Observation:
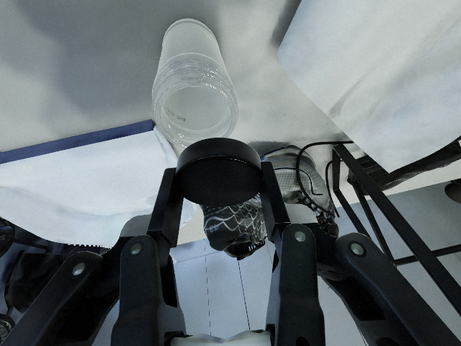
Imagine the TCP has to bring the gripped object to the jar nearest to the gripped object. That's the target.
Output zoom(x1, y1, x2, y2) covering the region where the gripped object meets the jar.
zoom(110, 40, 280, 210)
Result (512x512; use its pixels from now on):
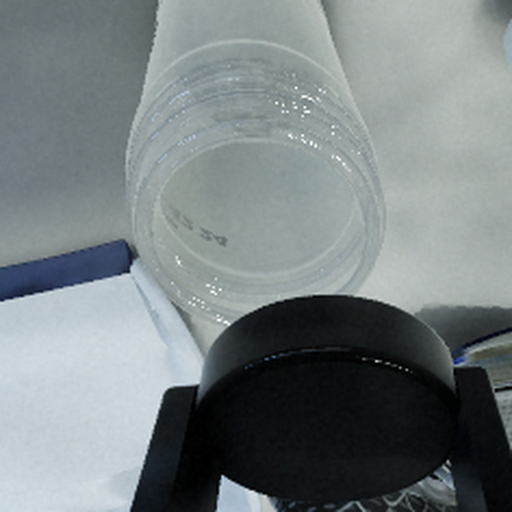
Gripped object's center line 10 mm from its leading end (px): (330, 430)
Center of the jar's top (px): (263, 248)
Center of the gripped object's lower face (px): (330, 389)
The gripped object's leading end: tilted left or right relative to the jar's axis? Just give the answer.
Right
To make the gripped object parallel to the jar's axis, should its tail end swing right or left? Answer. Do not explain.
Right
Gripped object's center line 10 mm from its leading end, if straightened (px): (336, 430)
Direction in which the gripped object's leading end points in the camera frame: [-0.05, -0.79, 0.62]
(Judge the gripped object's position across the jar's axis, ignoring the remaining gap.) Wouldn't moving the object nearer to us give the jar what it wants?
Yes
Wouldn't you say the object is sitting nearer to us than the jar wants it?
No
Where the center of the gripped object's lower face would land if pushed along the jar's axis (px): (322, 342)
